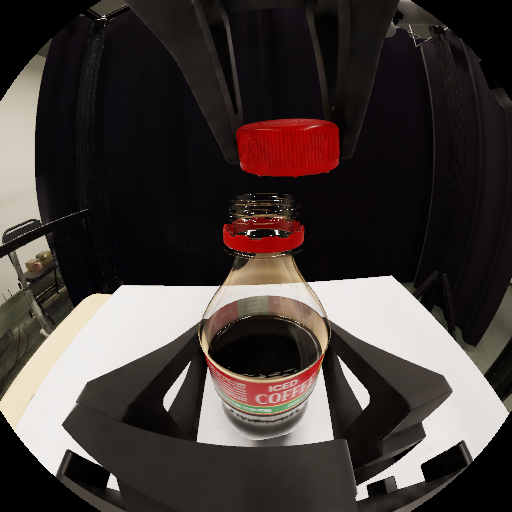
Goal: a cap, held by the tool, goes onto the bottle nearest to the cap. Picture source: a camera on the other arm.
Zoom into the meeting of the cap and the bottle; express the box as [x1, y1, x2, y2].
[180, 50, 430, 300]
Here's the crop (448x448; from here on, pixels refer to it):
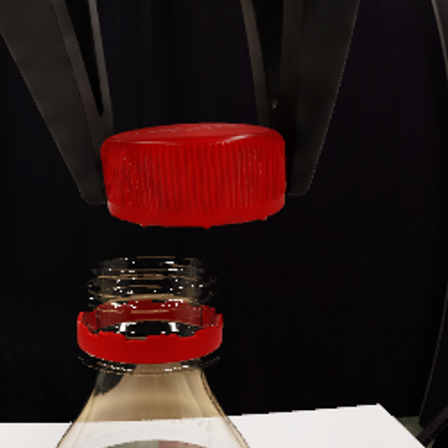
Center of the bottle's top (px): (148, 261)
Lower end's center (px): (196, 200)
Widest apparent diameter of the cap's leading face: 174 px
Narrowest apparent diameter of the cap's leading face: 48 px
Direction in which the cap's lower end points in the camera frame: [0.13, 0.74, 0.66]
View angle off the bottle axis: 83°
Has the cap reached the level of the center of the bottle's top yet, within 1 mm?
No
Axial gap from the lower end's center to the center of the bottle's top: 11.8 mm
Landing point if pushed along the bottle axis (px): (196, 267)
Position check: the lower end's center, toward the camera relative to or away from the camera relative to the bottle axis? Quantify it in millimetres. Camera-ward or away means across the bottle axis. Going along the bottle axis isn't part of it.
Hard to tell from this view: somewhere between 13.0 mm toward and 1.0 mm toward. I'd look again from closer, or from another side.
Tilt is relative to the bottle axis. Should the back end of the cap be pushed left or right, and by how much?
Right, 4°
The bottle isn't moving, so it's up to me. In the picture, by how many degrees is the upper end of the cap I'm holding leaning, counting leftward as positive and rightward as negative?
4°
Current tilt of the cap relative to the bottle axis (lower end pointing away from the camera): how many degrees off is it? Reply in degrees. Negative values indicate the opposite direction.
18
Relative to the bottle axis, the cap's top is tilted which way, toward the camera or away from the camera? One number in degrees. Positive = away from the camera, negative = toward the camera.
-18
